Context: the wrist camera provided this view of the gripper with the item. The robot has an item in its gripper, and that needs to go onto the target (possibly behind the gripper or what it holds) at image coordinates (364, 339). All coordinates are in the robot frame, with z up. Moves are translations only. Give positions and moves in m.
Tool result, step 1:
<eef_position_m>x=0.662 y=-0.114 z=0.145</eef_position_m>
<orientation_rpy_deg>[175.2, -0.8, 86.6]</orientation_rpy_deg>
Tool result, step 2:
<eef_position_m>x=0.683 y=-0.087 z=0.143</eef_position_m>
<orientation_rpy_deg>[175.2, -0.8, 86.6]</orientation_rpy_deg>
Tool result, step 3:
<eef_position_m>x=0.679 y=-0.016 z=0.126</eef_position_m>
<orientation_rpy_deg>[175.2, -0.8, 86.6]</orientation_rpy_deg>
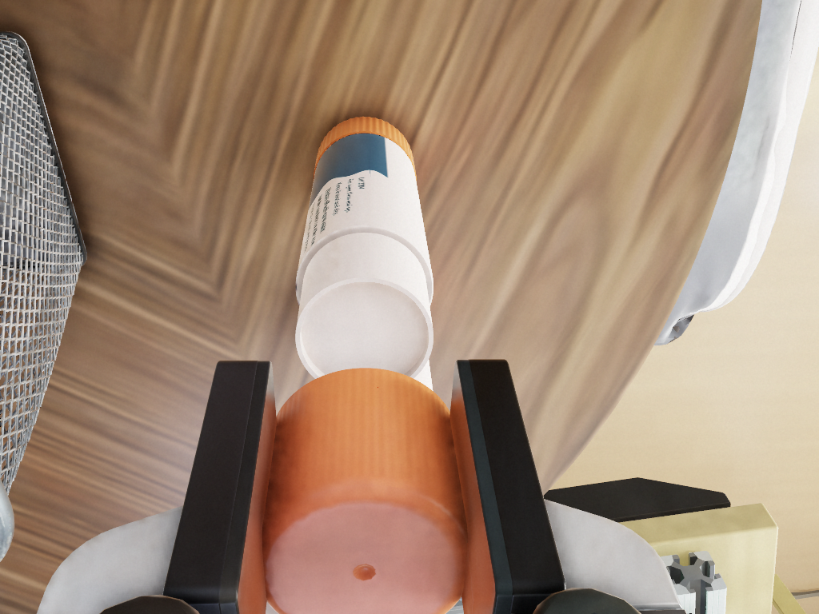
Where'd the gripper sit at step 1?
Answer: x=0.662 y=-0.114 z=0.145
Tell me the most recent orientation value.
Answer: [175.2, -0.8, 86.6]
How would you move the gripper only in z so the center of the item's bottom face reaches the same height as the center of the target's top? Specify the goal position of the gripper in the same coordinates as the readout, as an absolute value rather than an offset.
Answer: x=0.679 y=-0.016 z=0.102
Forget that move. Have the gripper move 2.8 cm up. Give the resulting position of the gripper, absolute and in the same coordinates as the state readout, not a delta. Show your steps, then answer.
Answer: Now at x=0.679 y=-0.016 z=0.126
Move by x=0.000 y=0.000 z=0.028
x: 0.679 + 0.000 = 0.679
y: -0.016 + 0.000 = -0.016
z: 0.126 + 0.028 = 0.154
=> x=0.679 y=-0.016 z=0.154
